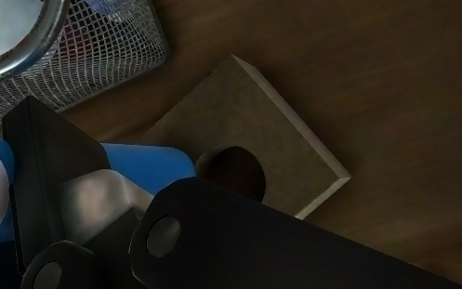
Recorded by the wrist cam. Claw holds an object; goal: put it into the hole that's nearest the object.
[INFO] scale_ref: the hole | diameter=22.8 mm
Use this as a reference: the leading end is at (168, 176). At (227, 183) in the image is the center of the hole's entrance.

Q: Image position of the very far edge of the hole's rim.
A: (190, 185)

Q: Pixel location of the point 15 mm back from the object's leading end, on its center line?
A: (149, 177)

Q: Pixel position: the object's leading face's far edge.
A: (141, 177)

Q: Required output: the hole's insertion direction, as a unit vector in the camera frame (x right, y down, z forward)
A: [0.33, 0.11, 0.94]

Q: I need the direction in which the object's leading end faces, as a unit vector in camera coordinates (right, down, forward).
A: [0.32, 0.09, 0.94]

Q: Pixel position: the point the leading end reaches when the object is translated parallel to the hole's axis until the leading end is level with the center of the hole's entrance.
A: (173, 176)

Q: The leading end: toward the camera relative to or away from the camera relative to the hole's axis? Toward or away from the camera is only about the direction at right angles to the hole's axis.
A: away

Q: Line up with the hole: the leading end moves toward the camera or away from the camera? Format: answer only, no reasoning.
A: toward

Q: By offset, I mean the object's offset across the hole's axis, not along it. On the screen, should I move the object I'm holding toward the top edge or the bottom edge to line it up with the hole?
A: bottom

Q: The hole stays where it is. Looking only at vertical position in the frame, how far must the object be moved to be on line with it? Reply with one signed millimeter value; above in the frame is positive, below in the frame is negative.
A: -3.0 mm

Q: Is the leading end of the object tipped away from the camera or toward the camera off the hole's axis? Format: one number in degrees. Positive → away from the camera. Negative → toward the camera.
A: 0
